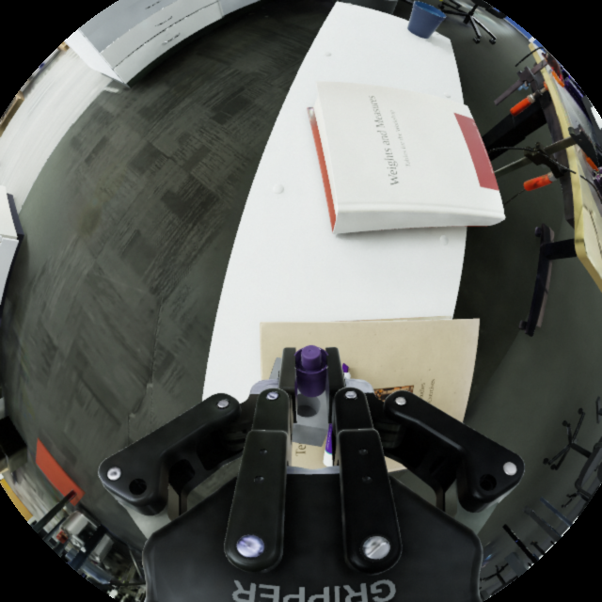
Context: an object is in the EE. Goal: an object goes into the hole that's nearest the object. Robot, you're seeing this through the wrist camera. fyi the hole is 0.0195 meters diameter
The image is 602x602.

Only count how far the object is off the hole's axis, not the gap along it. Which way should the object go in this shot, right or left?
It should go left.
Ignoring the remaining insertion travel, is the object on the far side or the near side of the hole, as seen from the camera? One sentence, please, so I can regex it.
It is on the near side.
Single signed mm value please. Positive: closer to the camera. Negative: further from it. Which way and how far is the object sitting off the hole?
5
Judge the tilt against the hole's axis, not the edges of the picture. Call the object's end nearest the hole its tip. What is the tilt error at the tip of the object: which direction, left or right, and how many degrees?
Right, 6°
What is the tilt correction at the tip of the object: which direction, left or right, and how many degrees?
Left, 6°
